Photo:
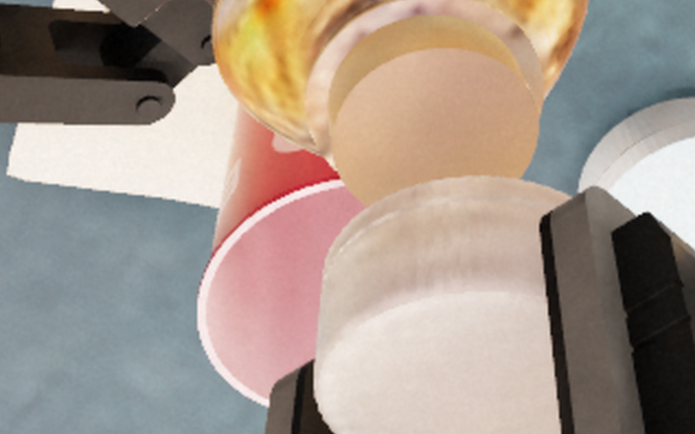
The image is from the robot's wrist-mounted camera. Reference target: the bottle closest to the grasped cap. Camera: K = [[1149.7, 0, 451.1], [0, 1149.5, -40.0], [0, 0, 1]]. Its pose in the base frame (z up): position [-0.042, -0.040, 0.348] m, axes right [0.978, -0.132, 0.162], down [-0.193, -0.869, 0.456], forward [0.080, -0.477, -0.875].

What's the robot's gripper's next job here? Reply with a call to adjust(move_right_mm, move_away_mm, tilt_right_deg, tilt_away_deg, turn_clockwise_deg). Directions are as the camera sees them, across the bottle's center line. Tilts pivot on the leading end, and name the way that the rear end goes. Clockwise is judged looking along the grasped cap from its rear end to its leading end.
adjust(-0.1, -0.1, 10, -7, 0)
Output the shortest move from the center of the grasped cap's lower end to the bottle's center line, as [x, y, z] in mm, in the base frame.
[-0.1, 0.1, 0.0]
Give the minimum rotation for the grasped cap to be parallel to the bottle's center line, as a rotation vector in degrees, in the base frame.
[-7, 9, 0]
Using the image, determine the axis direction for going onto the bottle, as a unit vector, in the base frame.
[0.00, 0.00, -1.00]
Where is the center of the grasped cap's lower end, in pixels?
(474, 279)
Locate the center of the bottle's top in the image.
(437, 139)
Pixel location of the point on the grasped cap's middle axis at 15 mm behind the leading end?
(478, 383)
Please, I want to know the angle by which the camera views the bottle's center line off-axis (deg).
37°
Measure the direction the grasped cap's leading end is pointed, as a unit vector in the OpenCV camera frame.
[-0.02, -0.59, 0.81]
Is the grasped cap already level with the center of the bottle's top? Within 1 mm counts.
no
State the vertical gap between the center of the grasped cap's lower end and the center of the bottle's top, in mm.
30.5 mm
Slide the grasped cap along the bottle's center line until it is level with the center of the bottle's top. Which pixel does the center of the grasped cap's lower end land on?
(438, 139)
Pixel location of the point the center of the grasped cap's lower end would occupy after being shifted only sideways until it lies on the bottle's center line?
(473, 279)
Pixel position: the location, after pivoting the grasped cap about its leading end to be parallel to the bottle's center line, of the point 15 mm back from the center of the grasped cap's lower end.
(497, 369)
